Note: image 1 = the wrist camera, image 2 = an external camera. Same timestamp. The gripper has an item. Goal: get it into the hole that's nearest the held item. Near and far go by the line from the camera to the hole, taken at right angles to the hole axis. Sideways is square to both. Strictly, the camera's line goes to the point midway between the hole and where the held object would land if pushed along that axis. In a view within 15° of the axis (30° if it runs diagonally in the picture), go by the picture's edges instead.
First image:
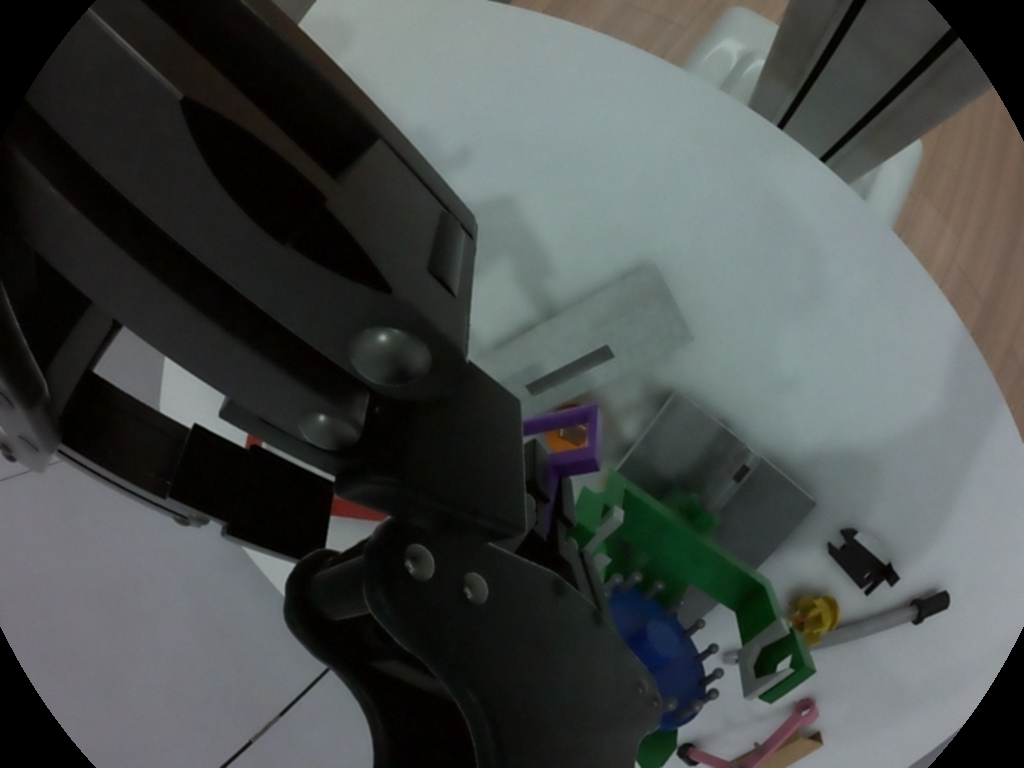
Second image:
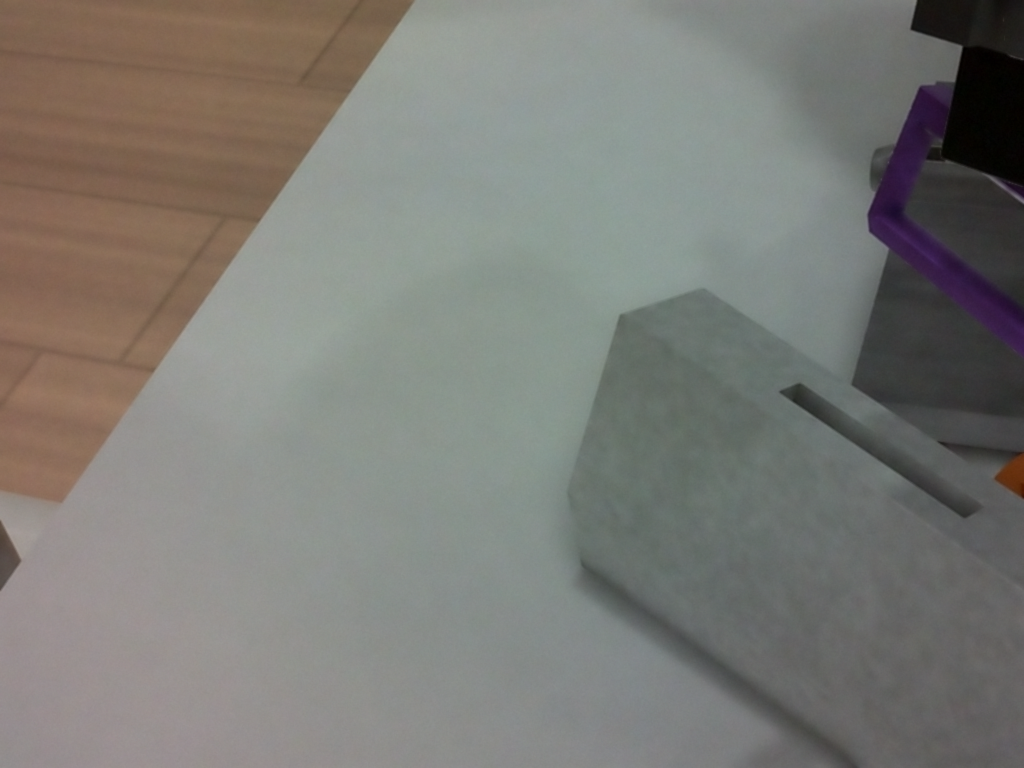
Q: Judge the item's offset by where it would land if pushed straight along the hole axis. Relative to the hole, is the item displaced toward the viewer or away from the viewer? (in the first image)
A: Toward the viewer

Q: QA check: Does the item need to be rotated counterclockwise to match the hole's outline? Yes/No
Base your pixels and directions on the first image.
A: Yes

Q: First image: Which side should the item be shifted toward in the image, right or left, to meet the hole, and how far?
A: Right, 6.3 mm
